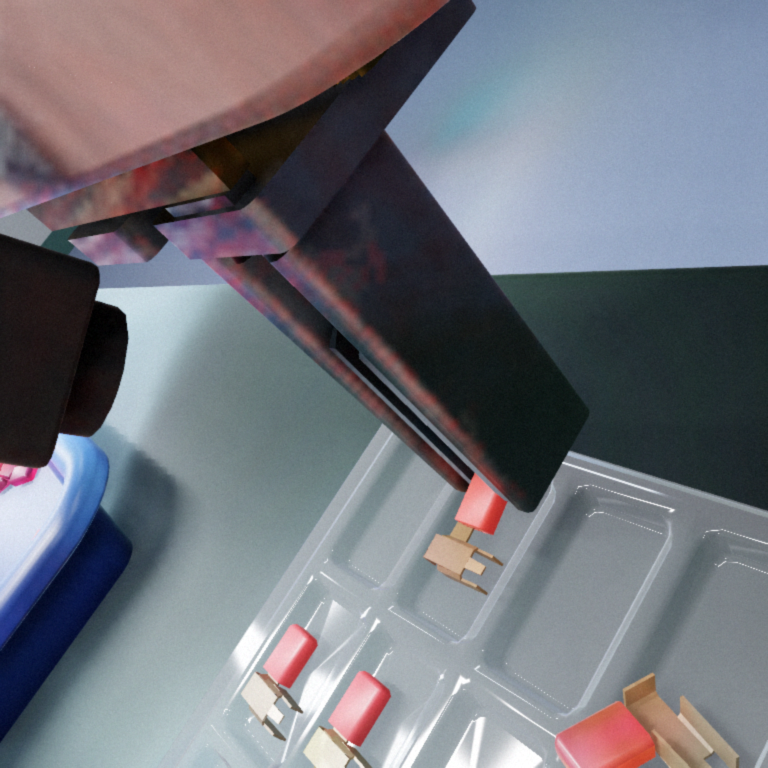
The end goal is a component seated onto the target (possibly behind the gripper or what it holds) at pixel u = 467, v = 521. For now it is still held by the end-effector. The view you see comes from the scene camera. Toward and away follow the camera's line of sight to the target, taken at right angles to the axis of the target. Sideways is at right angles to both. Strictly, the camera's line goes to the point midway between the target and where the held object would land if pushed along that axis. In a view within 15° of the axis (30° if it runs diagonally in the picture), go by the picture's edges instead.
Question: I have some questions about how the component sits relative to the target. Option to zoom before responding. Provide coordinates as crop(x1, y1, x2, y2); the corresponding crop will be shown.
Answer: crop(400, 440, 570, 610)
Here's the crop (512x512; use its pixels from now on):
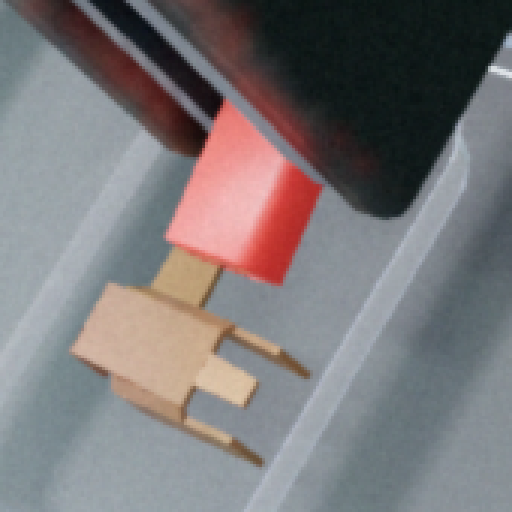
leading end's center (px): (279, 193)
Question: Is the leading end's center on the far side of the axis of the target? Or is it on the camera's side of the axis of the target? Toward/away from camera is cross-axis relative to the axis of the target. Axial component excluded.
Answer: camera's side
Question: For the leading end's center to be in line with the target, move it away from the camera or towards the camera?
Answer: away
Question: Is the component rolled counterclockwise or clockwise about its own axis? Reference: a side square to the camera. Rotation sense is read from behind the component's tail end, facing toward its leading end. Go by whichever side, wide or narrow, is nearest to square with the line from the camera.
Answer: counterclockwise
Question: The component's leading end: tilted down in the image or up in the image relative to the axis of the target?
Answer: up
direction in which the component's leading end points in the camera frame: [0.69, 0.45, 0.56]
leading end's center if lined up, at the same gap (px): (157, 209)
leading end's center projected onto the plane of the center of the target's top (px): (324, 232)
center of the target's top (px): (202, 246)
